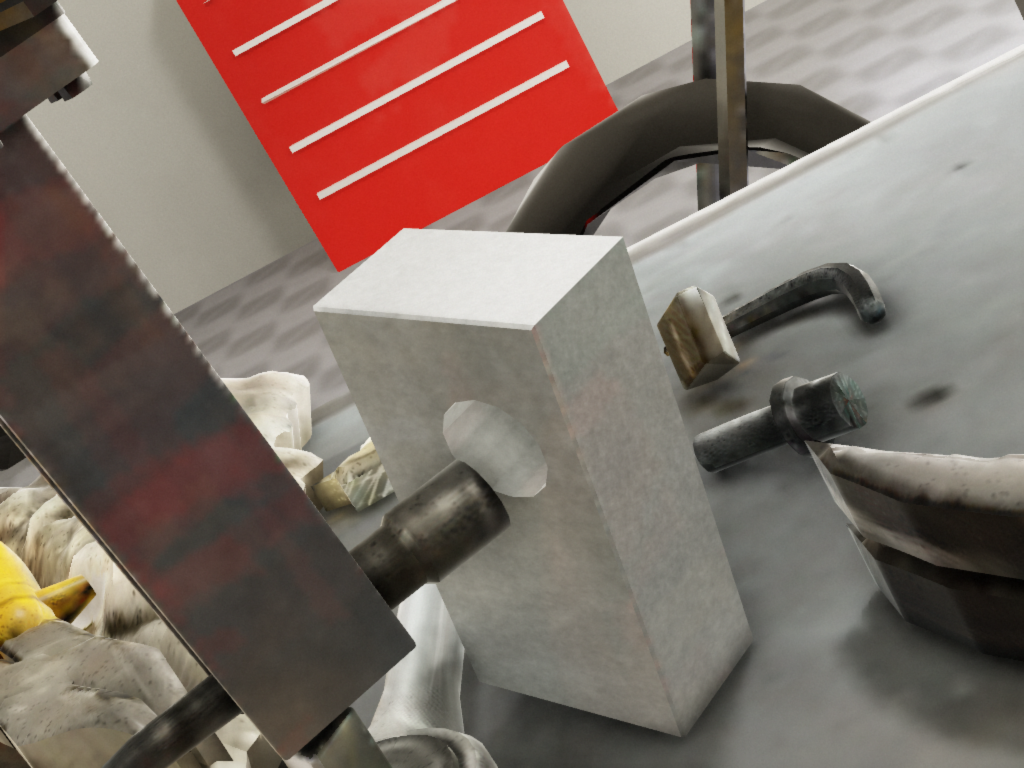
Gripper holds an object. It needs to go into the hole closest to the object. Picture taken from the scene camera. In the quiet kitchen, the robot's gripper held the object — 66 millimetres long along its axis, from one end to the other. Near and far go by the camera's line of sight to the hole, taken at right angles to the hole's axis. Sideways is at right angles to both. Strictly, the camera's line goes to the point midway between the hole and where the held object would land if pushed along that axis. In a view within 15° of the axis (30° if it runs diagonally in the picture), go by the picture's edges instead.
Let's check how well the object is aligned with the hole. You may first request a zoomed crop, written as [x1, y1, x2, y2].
[320, 320, 610, 610]
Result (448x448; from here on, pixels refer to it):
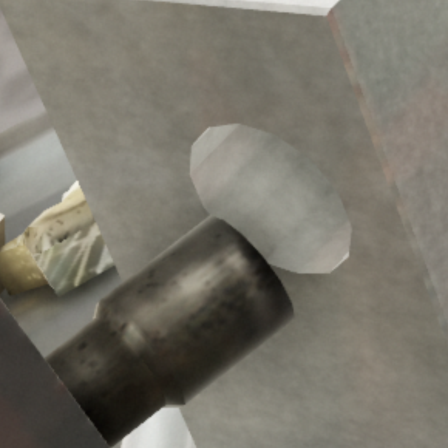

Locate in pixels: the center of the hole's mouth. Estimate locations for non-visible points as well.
[269, 200]

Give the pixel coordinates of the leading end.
[249, 268]

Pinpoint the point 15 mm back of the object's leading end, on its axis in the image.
[127, 363]

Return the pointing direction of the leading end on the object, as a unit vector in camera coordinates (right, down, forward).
[0.76, -0.57, 0.32]

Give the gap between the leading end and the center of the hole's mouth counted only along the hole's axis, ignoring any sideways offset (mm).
5 mm

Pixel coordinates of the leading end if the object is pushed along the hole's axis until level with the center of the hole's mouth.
[280, 236]

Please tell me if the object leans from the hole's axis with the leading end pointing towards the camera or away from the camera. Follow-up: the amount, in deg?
towards, 17 degrees

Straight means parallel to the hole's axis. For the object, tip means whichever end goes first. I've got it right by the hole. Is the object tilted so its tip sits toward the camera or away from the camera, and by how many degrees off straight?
Tip toward the camera, 17°

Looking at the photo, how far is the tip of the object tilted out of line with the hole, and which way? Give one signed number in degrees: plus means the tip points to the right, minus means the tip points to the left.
9°

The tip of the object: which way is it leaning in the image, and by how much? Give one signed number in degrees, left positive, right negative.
-9°

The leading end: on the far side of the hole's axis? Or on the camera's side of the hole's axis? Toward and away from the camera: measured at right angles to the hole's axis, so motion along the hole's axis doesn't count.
far side
